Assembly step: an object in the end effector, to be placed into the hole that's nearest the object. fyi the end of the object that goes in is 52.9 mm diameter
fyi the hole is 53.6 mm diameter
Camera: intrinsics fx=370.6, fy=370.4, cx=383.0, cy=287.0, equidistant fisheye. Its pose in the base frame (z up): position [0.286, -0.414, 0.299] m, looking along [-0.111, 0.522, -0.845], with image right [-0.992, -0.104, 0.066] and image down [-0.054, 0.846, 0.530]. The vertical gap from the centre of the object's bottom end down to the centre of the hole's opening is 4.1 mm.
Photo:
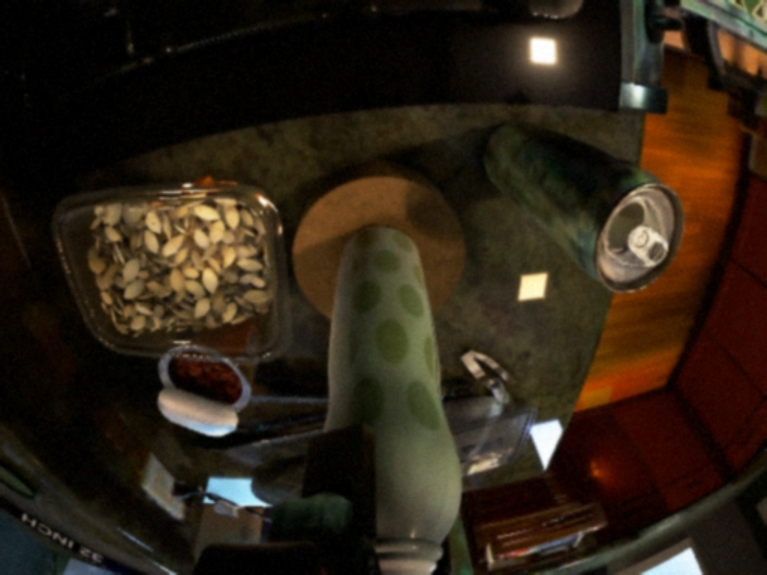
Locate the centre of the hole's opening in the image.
(379, 262)
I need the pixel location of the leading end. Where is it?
(380, 260)
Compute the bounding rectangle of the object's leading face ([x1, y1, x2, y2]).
[341, 225, 418, 292]
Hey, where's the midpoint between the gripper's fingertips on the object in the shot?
(382, 460)
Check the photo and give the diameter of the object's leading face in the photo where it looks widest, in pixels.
77 px
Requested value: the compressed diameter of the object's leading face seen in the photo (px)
67 px
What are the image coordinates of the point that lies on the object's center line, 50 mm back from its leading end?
(381, 306)
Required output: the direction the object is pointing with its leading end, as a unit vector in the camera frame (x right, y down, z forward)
[-0.02, -0.56, 0.83]
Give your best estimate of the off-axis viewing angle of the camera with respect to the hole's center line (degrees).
28°
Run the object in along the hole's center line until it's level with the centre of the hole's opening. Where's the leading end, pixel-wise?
(379, 258)
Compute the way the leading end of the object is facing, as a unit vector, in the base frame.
[-0.04, -0.04, -1.00]
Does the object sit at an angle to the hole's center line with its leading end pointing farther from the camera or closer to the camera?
Closer
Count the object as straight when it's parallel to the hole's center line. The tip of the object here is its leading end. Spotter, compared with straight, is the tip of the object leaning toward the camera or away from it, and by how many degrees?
Toward the camera, 2°
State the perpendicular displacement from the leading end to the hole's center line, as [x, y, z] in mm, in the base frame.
[-0.4, 3.1, 0.0]
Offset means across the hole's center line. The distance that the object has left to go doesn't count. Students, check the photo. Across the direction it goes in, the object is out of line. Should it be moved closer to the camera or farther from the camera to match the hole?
Farther
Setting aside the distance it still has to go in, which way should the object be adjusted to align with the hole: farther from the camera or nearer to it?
Farther
